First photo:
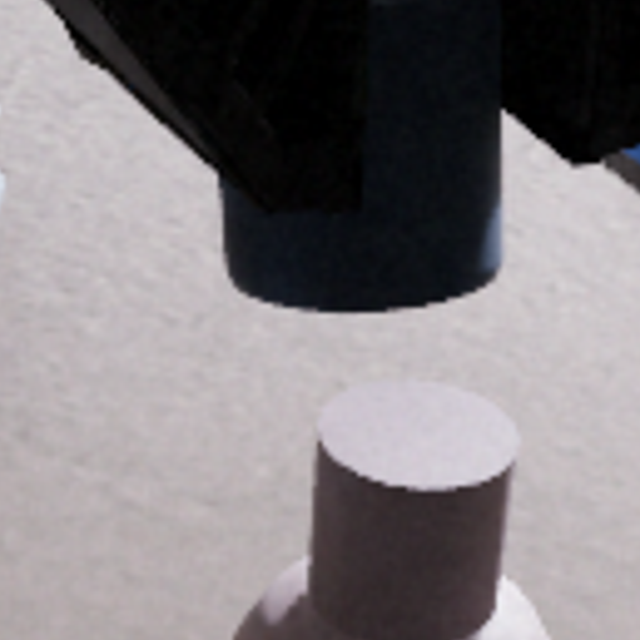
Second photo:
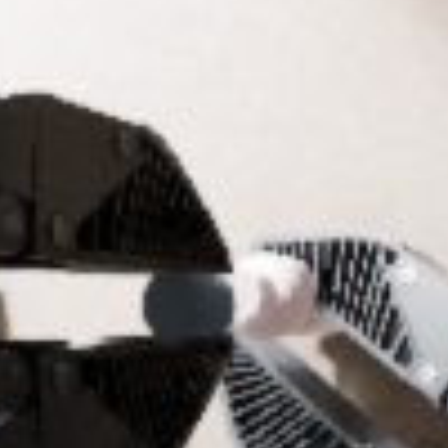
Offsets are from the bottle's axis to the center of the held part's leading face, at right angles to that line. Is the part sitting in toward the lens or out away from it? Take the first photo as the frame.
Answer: out
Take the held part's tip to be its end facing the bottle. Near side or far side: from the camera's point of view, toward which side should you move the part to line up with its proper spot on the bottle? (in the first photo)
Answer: Near side
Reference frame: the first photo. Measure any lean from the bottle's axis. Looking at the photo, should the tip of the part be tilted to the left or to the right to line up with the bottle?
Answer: To the left.
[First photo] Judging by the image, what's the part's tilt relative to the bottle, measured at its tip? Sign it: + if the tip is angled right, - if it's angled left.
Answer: 7°
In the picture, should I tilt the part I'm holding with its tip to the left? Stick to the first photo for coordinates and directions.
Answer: Yes
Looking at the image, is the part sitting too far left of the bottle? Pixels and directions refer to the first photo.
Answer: Yes
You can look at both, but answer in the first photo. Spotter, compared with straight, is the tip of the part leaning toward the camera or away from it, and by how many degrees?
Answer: Toward the camera, 13°
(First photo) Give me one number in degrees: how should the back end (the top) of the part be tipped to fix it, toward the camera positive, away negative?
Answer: +13°
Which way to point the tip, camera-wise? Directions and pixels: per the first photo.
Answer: Away from the camera.
